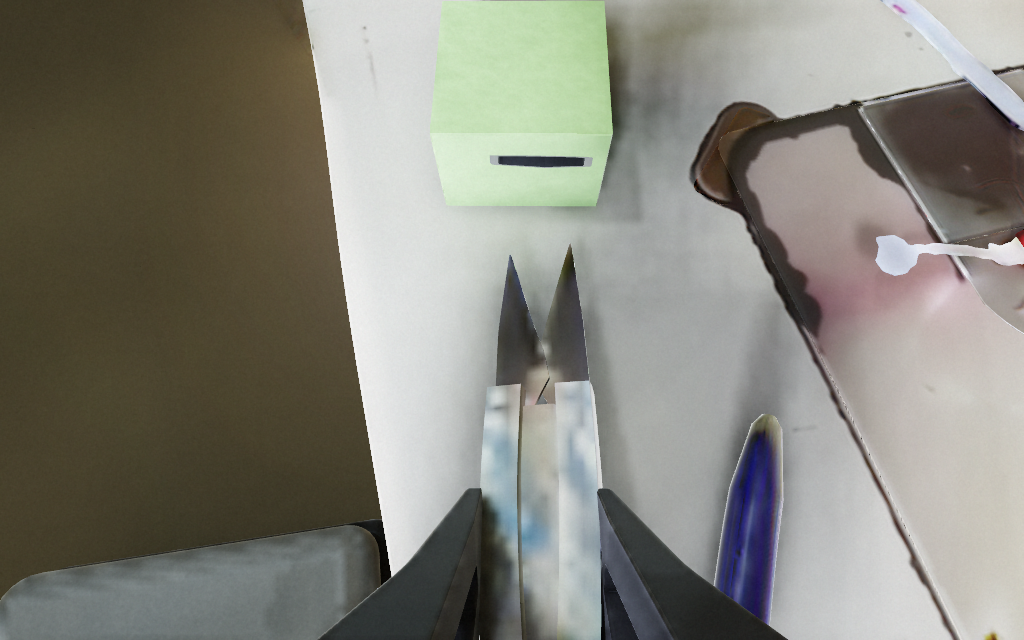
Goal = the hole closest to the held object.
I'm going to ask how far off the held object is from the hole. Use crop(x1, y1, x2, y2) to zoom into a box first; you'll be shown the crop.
crop(240, 110, 770, 640)
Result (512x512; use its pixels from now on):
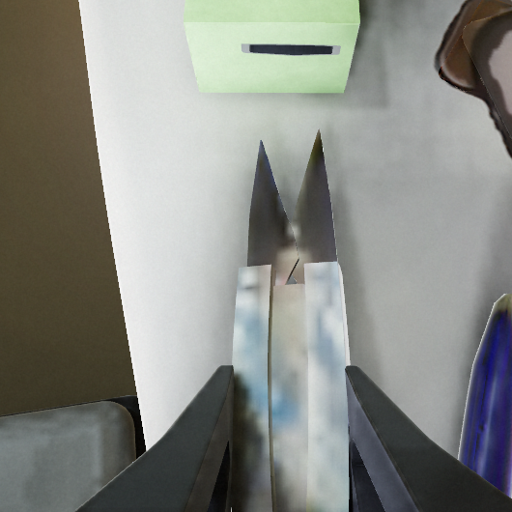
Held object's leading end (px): (290, 134)
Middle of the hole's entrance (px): (290, 50)
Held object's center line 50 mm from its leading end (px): (292, 307)
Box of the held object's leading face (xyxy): [260, 128, 320, 140]
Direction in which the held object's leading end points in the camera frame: [0.01, -0.86, 0.51]
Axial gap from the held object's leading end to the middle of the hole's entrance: 24 mm
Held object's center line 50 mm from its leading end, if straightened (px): (290, 316)
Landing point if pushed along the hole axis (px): (290, 61)
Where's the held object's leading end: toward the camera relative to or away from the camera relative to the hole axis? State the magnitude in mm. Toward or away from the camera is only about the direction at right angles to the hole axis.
Away, 5 mm
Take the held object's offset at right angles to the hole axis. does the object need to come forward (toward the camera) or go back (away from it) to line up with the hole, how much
forward, 5 mm
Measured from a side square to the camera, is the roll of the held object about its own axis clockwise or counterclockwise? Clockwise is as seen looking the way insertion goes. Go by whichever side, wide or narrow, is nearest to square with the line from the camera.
Counterclockwise
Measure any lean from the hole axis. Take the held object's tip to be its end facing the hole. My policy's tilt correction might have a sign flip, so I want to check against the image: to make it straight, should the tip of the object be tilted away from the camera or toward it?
The tip should be tilted toward the camera.
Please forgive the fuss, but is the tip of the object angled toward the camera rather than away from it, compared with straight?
No
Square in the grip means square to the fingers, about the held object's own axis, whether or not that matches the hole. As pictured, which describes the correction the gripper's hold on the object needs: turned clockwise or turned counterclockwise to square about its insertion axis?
It needs to be turned clockwise.
